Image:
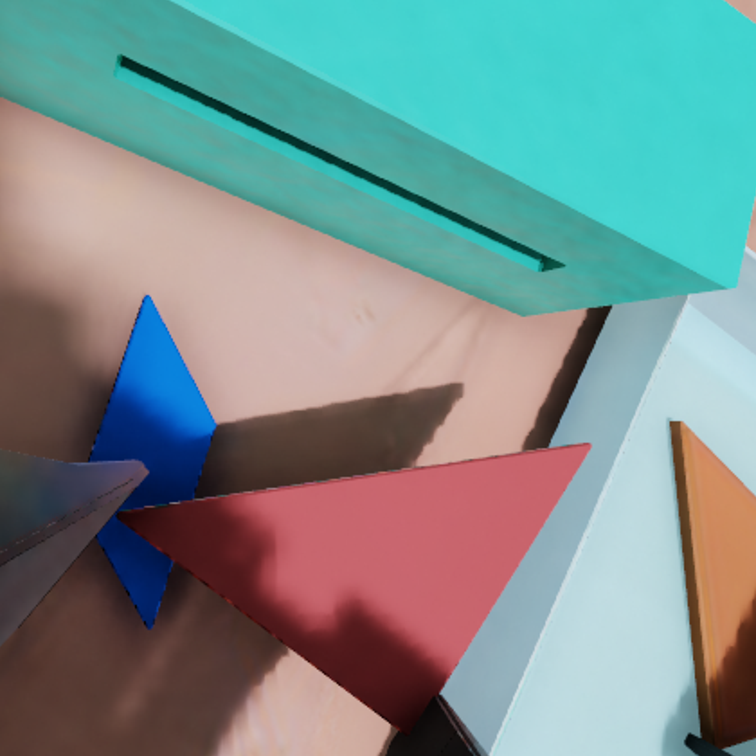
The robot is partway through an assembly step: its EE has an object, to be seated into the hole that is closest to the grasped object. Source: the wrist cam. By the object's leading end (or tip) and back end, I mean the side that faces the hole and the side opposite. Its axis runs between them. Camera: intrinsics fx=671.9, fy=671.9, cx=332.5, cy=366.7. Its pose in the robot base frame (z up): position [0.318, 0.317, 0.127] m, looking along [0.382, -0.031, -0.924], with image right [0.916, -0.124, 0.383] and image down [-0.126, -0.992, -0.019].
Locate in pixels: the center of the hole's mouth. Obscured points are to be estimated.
(363, 181)
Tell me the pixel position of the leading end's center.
(371, 474)
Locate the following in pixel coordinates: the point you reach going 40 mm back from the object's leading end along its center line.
(404, 715)
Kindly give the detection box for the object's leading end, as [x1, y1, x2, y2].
[117, 442, 590, 512]
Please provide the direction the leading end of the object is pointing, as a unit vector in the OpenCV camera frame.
[-0.13, -0.98, 0.12]
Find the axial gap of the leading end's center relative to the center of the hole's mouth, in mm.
49.7 mm
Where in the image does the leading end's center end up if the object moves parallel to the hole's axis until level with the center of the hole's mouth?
(443, 209)
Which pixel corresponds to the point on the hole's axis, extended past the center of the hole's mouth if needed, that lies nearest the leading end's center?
(285, 449)
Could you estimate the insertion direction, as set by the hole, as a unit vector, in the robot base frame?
[0.42, 0.91, 0.00]
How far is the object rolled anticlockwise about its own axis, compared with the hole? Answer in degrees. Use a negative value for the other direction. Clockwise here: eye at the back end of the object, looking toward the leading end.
11
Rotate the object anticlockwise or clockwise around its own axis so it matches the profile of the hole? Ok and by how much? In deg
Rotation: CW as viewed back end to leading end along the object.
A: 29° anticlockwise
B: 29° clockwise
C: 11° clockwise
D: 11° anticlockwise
C
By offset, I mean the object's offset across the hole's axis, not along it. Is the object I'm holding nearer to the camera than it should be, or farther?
It's farther than it should be.
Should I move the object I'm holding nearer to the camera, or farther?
I should move it nearer.
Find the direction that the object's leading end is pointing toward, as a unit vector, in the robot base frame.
[0.05, 0.99, -0.14]
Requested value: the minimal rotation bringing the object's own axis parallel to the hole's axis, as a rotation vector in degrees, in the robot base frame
[7, -3, -22]
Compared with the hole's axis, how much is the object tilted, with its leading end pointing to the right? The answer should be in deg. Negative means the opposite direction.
-23
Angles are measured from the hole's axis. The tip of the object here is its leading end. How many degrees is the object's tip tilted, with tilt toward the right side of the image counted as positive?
-23°
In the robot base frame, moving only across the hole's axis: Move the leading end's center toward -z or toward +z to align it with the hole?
-z
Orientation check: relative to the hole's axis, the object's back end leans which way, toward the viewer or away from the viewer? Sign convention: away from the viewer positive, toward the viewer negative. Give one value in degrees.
1
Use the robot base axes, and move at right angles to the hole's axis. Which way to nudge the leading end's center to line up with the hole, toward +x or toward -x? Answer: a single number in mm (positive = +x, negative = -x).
-13.8
